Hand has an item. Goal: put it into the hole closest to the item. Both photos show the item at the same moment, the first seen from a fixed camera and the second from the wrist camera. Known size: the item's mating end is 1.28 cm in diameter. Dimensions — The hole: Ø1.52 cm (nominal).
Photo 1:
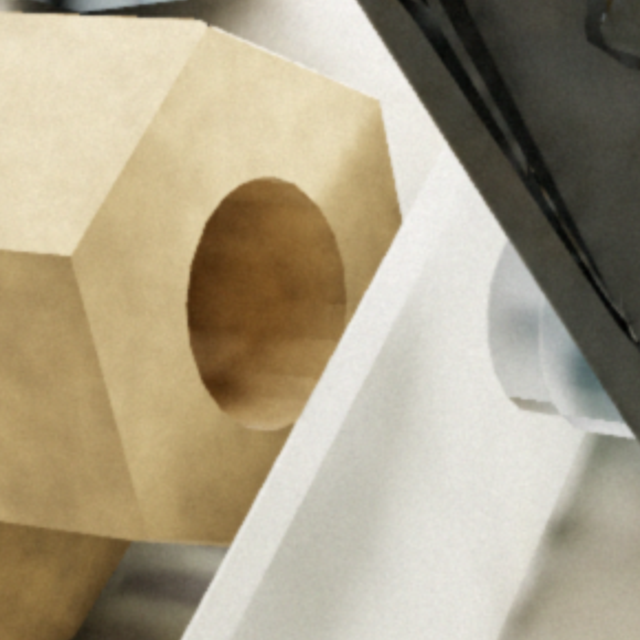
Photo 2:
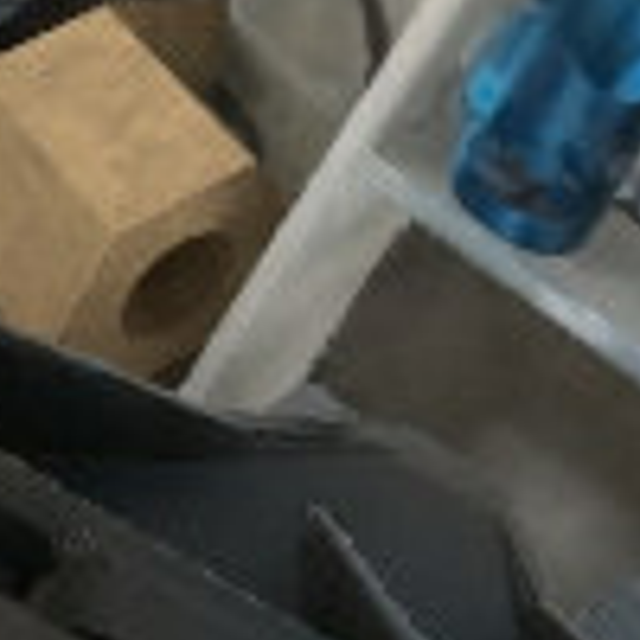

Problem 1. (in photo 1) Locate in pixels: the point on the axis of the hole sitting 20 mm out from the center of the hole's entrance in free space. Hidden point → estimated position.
[559, 332]
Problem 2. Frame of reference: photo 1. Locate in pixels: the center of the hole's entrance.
[270, 305]
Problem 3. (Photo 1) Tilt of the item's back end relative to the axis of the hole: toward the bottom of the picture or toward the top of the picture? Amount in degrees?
down, 1.9°
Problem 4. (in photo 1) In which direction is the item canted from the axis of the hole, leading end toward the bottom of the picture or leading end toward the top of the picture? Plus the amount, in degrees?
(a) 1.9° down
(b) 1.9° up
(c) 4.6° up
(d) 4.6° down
b
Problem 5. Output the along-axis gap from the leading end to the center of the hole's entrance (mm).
19.9 mm
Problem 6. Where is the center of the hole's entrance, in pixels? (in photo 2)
[177, 285]
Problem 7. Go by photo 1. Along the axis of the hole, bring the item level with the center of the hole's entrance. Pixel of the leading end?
[245, 282]
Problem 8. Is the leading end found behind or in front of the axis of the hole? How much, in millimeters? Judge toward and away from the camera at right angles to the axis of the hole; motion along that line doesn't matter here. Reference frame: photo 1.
in front, 2.5 mm
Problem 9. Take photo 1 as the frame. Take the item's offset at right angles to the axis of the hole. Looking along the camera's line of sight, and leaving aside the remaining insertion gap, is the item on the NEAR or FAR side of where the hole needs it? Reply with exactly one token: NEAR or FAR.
NEAR
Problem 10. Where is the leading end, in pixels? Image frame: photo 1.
[537, 309]
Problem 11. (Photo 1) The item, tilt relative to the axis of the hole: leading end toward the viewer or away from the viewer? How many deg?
toward, 0.9°
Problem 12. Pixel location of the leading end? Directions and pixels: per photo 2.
[276, 424]
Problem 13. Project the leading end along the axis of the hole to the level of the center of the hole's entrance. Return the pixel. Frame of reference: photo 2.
[158, 291]
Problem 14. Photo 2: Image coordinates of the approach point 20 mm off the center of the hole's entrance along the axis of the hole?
[296, 417]
